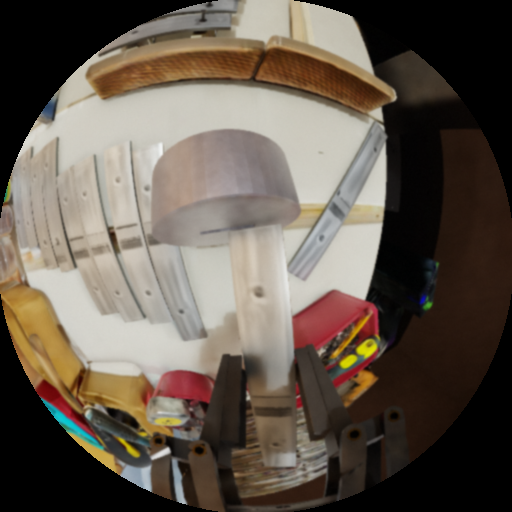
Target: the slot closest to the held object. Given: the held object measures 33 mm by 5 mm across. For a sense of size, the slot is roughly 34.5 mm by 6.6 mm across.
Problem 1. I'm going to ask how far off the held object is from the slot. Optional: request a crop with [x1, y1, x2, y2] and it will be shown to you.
[110, 160, 340, 390]
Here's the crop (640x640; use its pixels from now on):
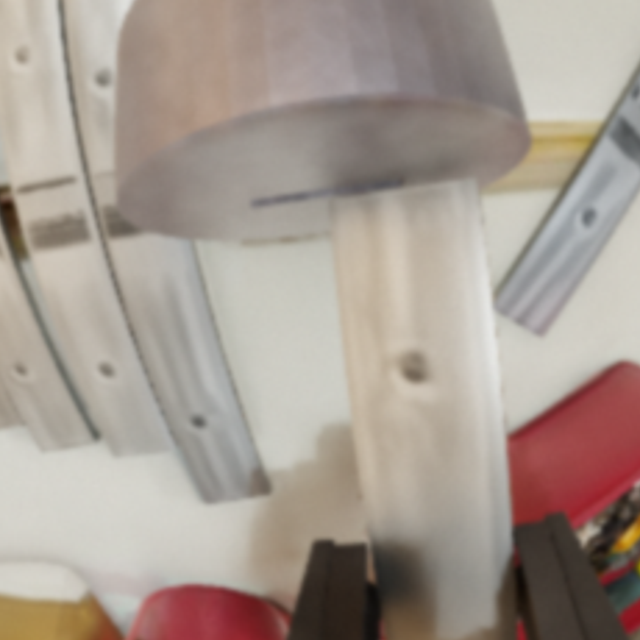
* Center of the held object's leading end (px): (402, 191)
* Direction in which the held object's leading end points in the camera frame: [-0.11, -0.99, 0.07]
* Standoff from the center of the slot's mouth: 2.9 mm
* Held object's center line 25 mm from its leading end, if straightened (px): (423, 305)
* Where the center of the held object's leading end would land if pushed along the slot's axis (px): (399, 178)
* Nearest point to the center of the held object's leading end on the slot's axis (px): (329, 205)

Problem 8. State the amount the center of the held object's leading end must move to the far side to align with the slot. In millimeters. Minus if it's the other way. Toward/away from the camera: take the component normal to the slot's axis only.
1.4

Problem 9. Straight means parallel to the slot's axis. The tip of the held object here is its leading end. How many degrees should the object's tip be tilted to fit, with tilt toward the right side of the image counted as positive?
-4°

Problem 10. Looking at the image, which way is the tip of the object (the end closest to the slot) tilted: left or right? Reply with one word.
right

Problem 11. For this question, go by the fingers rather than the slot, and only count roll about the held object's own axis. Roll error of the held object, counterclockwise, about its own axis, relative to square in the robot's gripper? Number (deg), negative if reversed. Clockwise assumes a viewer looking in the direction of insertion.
10

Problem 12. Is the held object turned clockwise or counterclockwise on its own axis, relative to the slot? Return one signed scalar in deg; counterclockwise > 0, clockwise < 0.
22
